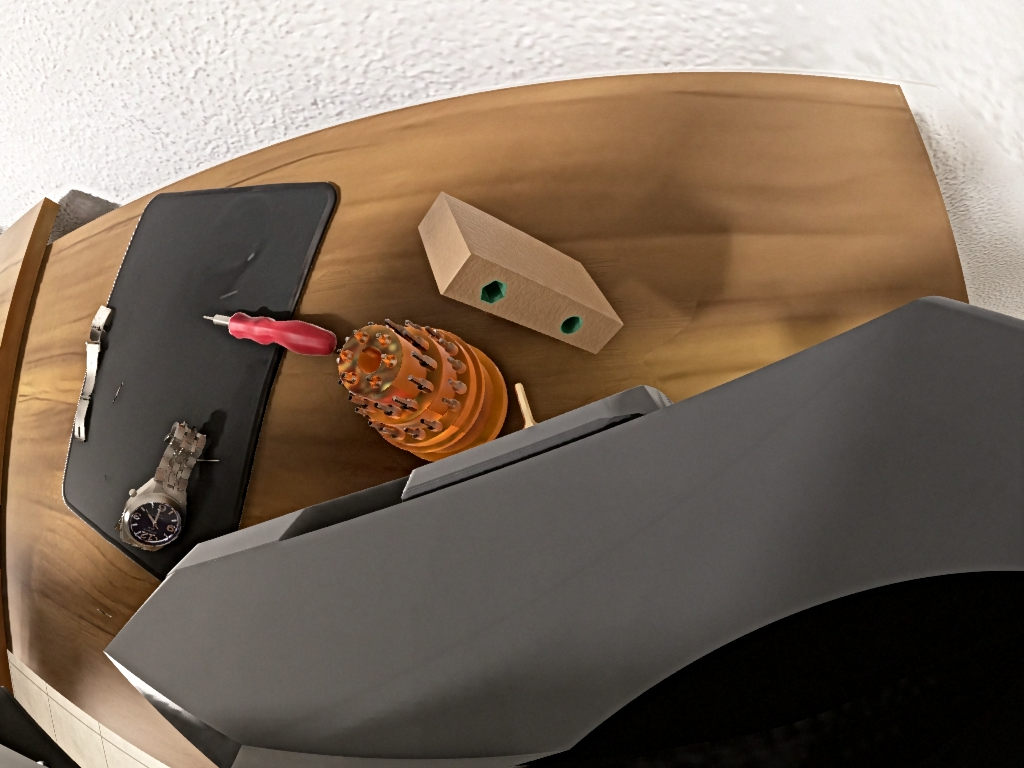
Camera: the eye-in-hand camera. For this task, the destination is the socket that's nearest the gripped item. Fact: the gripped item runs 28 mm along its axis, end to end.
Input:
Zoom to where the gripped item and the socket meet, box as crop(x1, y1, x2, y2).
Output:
crop(340, 270, 570, 500)
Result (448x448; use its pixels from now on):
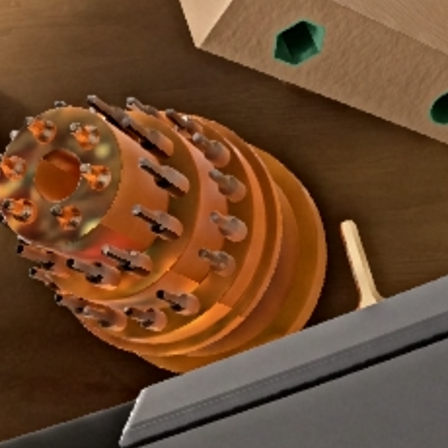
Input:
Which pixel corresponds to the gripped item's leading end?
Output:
(345, 221)
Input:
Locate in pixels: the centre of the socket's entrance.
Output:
(298, 43)
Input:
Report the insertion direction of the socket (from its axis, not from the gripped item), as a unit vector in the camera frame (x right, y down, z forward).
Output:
[-0.30, -0.72, 0.62]
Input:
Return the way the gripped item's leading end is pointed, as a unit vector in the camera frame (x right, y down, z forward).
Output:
[-0.28, -0.91, 0.31]
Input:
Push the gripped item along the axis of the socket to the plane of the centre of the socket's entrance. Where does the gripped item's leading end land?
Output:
(272, 52)
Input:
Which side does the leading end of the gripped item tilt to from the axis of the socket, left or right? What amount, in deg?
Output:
7° right
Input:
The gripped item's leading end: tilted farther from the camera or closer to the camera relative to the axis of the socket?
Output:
Closer
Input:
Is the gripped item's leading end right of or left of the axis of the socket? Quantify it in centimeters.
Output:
0.4 cm left
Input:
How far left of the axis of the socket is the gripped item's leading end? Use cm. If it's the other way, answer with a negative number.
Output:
0.4
